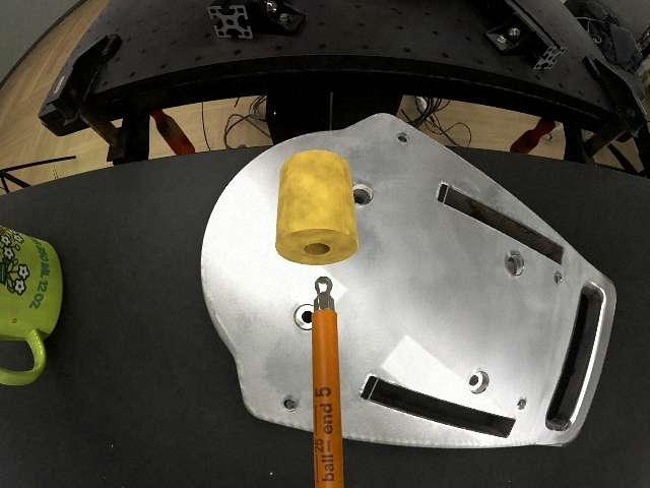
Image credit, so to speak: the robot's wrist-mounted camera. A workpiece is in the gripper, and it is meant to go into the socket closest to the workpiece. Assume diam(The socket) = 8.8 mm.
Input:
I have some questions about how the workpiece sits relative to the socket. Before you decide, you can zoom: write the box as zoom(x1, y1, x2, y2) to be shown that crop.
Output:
zoom(250, 240, 390, 380)
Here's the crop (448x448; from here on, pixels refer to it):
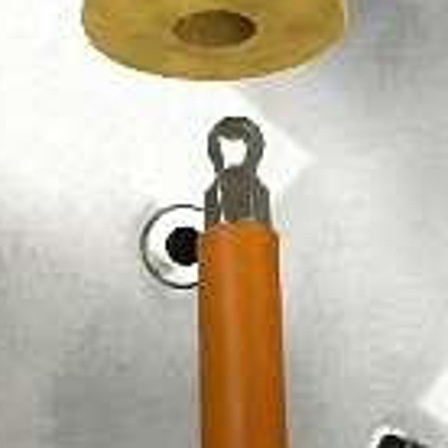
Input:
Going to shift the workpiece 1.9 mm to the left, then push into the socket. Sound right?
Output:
No. Tilt the workpiece's rear end 4.9° away from the viewer, pivoting on its leading end. Then make that move, and slide it straight in.
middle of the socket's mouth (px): (214, 29)
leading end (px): (235, 123)
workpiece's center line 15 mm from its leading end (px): (239, 266)
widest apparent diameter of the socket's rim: 84 px
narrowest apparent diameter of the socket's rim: 37 px
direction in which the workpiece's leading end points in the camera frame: [-0.03, -0.85, 0.53]
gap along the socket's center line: 10.3 mm
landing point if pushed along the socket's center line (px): (232, 31)
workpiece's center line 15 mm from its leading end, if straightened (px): (239, 270)
